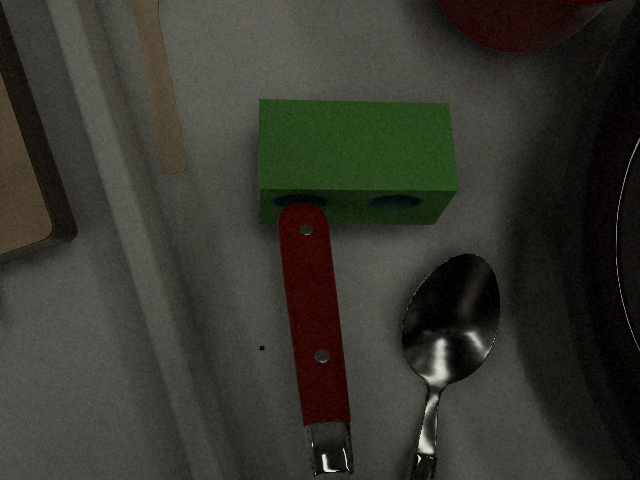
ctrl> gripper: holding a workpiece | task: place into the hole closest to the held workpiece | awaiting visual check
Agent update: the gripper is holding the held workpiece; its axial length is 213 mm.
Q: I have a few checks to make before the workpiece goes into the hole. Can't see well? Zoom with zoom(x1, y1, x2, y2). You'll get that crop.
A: zoom(200, 150, 450, 400)
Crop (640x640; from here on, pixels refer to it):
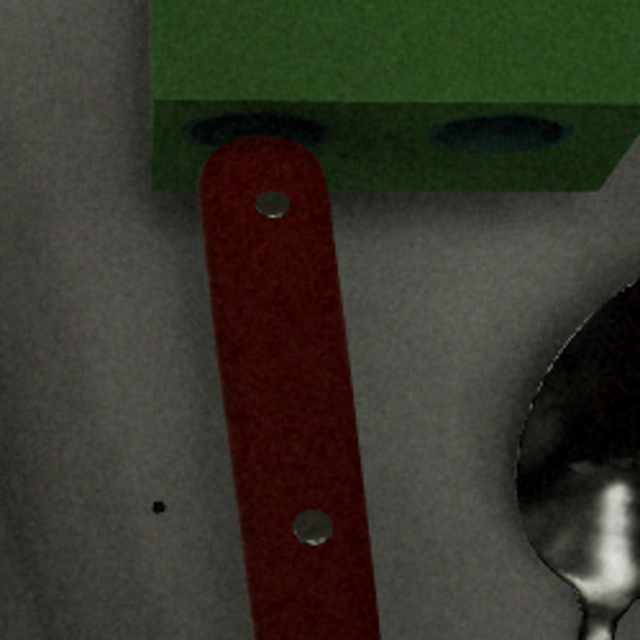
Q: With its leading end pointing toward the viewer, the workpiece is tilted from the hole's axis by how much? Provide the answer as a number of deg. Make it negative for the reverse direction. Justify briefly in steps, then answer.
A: If it were straight, the workpiece would be seen about 67° from end-on
It's seen about 48° from end-on
Its tail end leans 67 - 48 = 19° toward the viewer, so its leading end points away from the viewer
Final answer: -19
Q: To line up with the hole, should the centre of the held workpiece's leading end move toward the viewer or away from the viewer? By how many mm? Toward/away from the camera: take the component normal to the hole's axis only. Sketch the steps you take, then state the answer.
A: Leading end at (256, 142), hole at (256, 132)
Gap along the axis ≈ 3.3 mm
Pushed straight in, it lands at (256, 121)
Its miss has a component of 10.7 px toward the viewer
Scale that way ≈ 2.71 px/mm
Offset = 10.7 / 2.71 = 3.9 mm
Final answer: 3.9 mm away
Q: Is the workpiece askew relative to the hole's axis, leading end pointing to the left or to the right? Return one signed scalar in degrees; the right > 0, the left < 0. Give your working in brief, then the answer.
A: Leading end at (256, 142)
50 mm back along its center line: (291, 429)
If it were straight, that would be at (266, 478)
The difference has a component of 25.5 px to the right
At about 7.54 px/mm, that's 25.5 / 7.54 = 3.4 mm
Its tail end leans asin(3.4 / 50) = 4° that way, so its leading end points to the left
Final answer: -4
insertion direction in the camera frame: [-0.04, -0.94, 0.34]
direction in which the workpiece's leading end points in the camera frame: [-0.11, -0.77, 0.63]
